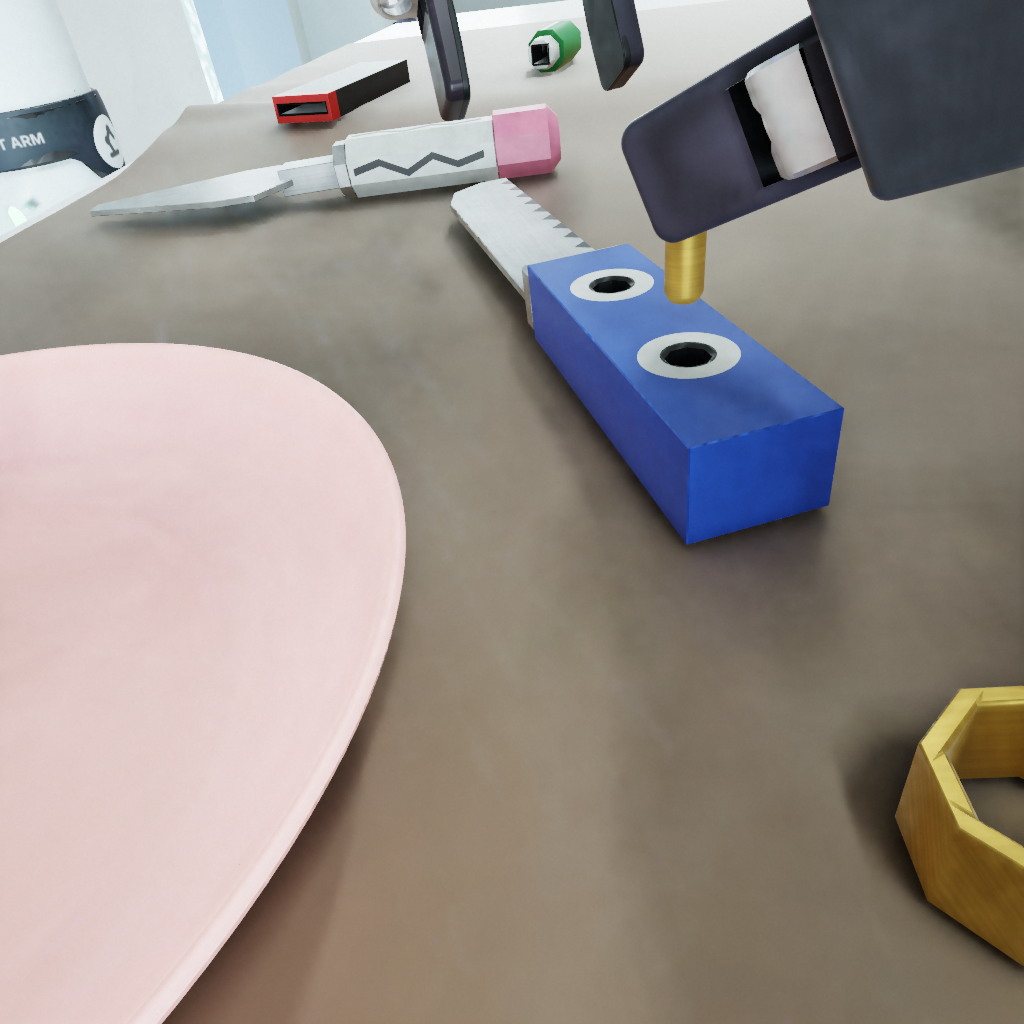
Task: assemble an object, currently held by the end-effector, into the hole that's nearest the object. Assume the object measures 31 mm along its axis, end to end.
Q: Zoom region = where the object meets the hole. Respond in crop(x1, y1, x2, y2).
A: crop(610, 210, 800, 400)
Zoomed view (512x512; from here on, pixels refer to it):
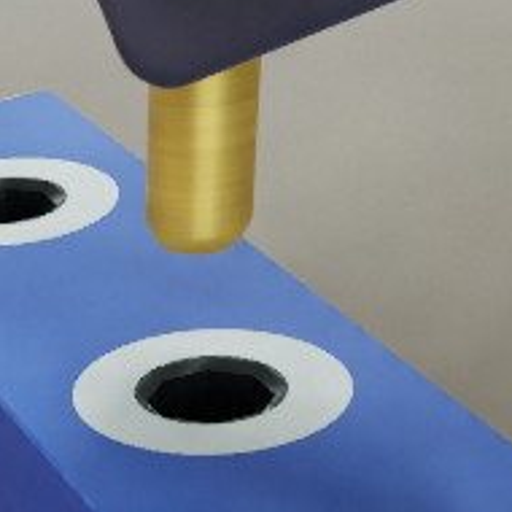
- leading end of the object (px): (197, 241)
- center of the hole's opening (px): (209, 389)
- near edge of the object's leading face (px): (197, 261)
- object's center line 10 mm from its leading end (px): (202, 111)
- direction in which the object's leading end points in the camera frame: [0.10, 0.79, 0.61]
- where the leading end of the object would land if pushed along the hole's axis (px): (195, 354)
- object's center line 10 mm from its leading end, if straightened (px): (199, 111)
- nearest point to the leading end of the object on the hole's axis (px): (212, 274)

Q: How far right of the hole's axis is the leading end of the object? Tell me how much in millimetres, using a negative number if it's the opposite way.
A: -1

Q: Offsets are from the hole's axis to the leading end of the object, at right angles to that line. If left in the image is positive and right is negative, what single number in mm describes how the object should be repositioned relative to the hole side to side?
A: -1 mm

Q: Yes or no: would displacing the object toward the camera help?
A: Yes

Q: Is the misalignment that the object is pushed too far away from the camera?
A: Yes

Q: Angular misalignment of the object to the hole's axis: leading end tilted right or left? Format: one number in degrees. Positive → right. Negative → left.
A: -1
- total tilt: 1°
